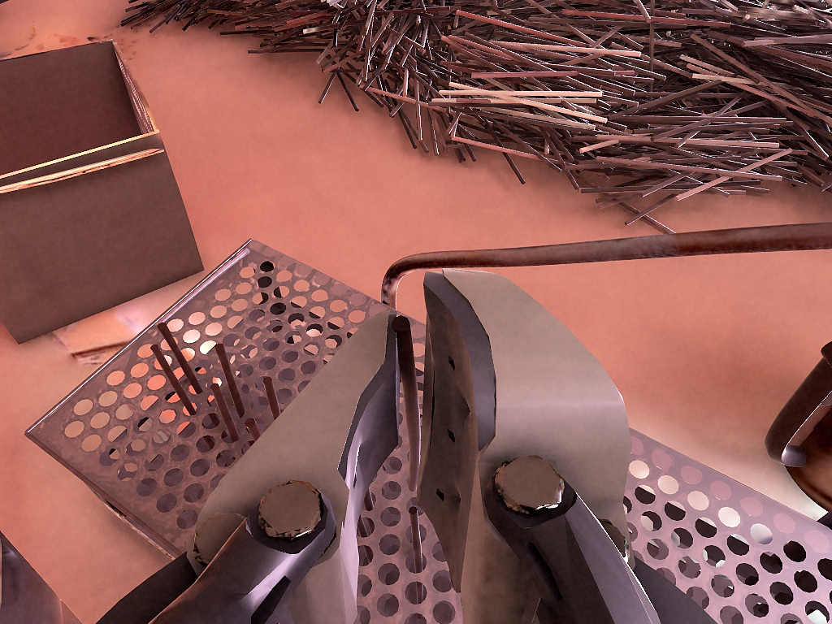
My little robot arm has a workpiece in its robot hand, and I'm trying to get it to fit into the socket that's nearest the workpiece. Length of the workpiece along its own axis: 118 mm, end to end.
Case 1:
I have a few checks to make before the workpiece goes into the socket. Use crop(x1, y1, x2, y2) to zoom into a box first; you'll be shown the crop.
crop(350, 390, 520, 560)
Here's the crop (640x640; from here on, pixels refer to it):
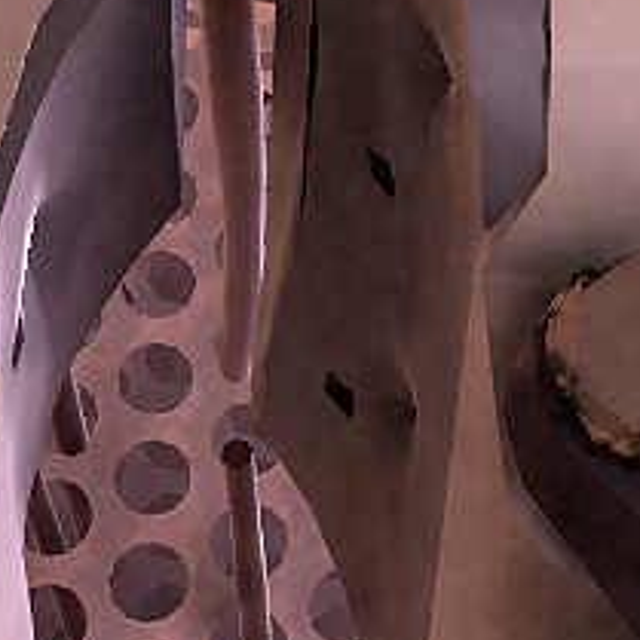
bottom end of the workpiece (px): (236, 366)
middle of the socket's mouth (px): (248, 541)
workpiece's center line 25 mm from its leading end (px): (231, 291)
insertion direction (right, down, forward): [0.02, 0.64, 0.77]
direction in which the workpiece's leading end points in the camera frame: [0.01, 0.47, 0.88]
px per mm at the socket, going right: 9.9
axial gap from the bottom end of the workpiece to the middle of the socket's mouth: 43.6 mm
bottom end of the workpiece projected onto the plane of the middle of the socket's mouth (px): (248, 556)
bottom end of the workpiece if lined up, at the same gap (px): (237, 350)

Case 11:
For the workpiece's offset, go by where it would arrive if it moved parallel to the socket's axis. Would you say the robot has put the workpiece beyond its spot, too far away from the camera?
No

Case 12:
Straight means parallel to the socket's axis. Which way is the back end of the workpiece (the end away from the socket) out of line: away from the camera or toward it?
Toward it

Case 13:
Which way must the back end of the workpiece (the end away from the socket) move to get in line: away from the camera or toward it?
Away from the camera
